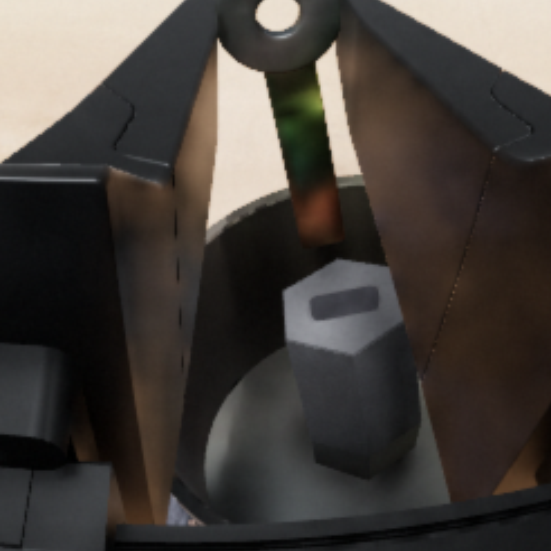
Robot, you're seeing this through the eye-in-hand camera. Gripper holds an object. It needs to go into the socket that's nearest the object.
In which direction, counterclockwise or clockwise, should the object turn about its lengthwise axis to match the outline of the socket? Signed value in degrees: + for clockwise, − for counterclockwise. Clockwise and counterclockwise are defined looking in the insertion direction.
4
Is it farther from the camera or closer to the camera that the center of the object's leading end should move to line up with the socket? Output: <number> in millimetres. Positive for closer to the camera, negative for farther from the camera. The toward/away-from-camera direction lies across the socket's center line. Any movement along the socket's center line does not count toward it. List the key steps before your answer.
Leading end at (324, 244), socket at (344, 303)
Gap along the axis ≈ 18.3 mm
Pushed straight in, it lands at (337, 313)
Its miss has a component of 9.1 px closer to the camera
Scale that way ≈ 3.54 px/mm
Offset = 9.1 / 3.54 = 2.6 mm
Answer: -2.6
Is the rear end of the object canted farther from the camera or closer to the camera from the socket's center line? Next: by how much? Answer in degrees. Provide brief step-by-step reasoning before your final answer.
Leading end at (324, 244)
30 mm back along its center line: (296, 103)
If it were straight, that would be at (294, 102)
The difference has a component of 1.5 px closer to the camera
At about 3.03 px/mm, that's 1.5 / 3.03 = 0.5 mm
Its rear end leans asin(0.5 / 30) = 1° that way, so its leading end points farther from the camera
Answer: 1 deg closer
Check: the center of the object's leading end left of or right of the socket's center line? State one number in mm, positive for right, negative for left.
-1.8
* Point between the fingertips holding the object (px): (265, 26)
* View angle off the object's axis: 49 deg
